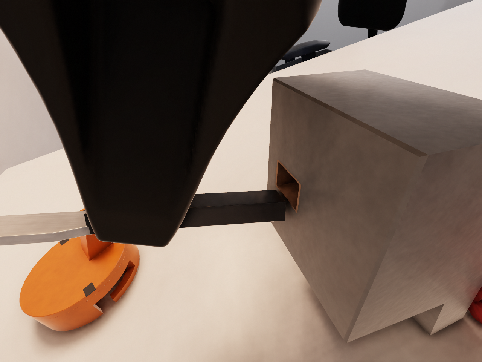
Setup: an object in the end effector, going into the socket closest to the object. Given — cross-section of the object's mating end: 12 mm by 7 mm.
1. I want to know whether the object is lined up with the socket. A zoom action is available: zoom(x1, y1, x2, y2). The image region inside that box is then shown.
zoom(130, 80, 330, 280)
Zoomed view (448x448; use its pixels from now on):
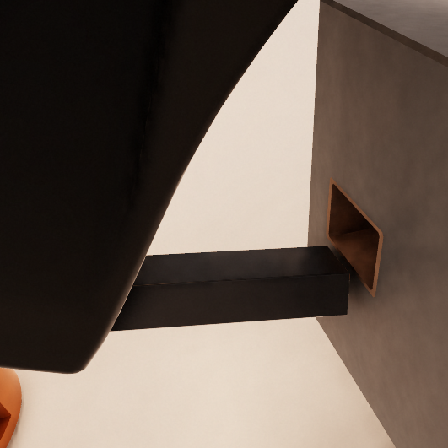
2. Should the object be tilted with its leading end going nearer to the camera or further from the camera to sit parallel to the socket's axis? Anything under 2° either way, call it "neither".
further
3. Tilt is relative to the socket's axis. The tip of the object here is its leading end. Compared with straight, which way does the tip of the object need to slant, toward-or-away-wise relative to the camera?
Away from the camera
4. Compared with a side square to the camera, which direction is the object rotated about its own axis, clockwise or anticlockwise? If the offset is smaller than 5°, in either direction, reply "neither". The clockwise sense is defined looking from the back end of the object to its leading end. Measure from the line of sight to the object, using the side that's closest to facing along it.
clockwise
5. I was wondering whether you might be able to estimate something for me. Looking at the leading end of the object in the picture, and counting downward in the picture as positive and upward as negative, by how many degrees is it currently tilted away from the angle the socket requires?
+9°
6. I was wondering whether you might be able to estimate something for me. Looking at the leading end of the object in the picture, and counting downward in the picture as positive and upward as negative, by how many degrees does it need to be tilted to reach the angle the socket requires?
-9°
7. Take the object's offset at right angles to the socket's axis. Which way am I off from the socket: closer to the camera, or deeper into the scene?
Deeper into the scene.
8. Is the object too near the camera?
No
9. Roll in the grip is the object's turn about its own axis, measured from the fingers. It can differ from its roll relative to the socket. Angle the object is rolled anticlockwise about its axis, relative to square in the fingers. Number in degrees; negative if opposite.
10
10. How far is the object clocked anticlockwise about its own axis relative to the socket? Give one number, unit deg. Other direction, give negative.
15
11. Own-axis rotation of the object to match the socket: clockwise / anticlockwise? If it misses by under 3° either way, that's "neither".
clockwise
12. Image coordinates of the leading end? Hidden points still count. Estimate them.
(337, 278)
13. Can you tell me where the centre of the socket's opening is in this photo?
(351, 234)
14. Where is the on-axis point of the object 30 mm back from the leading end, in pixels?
(145, 290)
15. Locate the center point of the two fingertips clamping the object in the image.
(15, 313)
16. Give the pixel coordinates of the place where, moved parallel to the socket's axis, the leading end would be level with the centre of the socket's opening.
(347, 276)
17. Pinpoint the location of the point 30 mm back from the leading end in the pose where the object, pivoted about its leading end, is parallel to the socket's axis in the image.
(148, 321)
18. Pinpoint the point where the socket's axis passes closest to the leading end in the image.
(341, 237)
